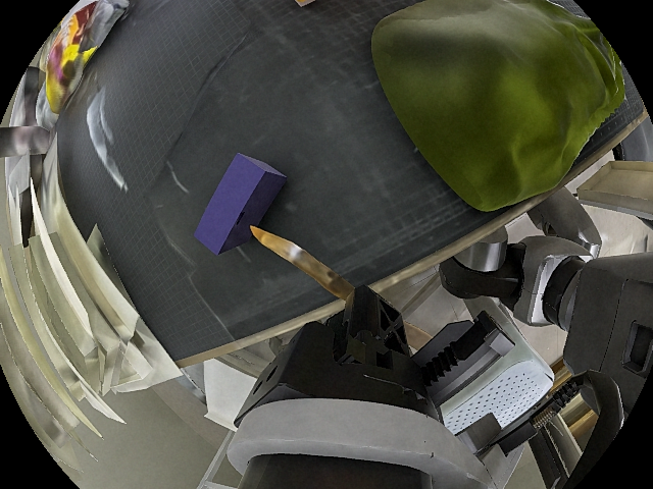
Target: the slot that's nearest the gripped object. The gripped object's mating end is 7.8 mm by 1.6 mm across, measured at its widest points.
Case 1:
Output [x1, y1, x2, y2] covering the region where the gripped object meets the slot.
[170, 160, 280, 270]
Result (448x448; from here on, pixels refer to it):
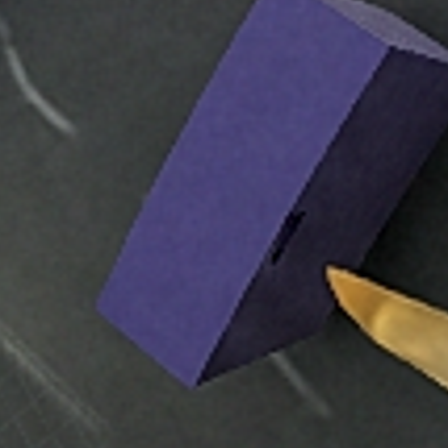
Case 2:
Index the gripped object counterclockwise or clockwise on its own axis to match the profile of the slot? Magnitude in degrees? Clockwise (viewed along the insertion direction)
Unclear from this view: probably between 11.0 degrees clockwise and 28.0 degrees counterclockwise. I'd look again from closer, or from another side.
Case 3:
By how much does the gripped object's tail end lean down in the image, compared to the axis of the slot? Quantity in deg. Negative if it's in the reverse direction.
-0.3
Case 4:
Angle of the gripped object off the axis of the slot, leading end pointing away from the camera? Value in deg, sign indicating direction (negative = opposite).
-1.2
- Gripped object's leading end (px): [325, 269]
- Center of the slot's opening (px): [286, 238]
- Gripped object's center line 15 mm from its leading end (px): [403, 326]
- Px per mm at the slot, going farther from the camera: 2.1
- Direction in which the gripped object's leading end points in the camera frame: [-0.81, -0.58, -0.04]
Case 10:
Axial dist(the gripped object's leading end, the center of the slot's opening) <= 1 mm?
No
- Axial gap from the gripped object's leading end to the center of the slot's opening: 8.9 mm
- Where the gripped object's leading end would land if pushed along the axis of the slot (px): [282, 237]
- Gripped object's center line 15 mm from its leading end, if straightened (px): [402, 326]
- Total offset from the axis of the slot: 1.9 mm
